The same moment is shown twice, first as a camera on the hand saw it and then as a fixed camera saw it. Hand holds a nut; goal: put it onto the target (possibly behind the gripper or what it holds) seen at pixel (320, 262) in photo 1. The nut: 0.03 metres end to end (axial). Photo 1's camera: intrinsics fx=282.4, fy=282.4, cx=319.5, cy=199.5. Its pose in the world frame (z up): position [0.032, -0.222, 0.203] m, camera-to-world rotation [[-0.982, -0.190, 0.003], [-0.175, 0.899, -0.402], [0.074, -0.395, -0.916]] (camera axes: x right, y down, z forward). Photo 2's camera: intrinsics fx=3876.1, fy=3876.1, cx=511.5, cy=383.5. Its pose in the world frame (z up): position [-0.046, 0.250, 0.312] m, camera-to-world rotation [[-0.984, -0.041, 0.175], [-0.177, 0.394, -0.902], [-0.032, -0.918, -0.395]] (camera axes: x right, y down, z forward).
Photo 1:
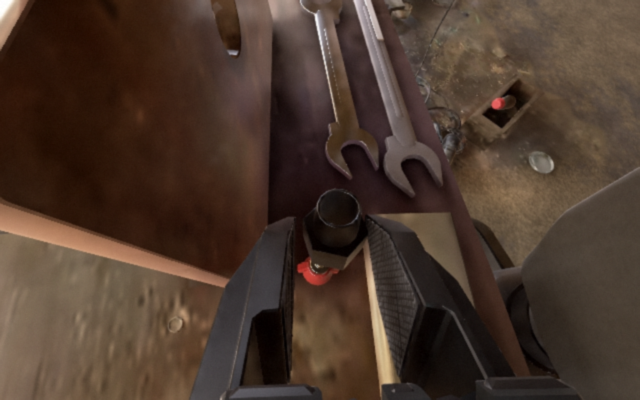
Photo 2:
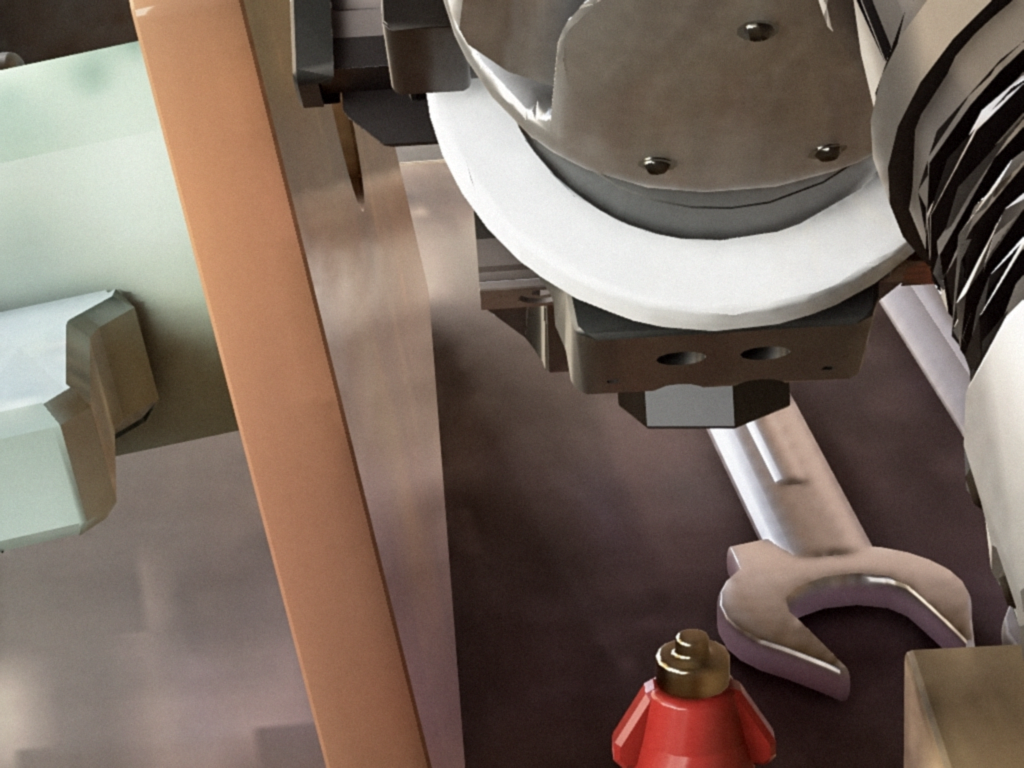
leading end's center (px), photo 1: [332, 242]
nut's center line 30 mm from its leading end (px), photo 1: [339, 207]
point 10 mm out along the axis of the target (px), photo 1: [321, 258]
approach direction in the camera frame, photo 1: [-0.07, 0.40, 0.92]
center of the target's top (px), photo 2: [692, 634]
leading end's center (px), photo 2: [704, 407]
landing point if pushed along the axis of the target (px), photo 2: [707, 630]
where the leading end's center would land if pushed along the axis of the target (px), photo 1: [324, 259]
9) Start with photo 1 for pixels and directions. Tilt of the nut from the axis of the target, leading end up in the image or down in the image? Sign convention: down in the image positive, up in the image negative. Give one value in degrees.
7
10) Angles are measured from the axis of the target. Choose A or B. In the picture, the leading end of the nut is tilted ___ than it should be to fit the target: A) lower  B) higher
A
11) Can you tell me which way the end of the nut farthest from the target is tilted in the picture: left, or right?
Left
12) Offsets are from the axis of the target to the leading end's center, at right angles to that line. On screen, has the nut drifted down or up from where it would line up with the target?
Up
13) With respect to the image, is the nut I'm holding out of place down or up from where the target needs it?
up
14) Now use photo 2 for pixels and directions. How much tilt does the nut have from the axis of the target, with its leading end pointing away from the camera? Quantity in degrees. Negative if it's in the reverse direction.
-7
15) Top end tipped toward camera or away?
away
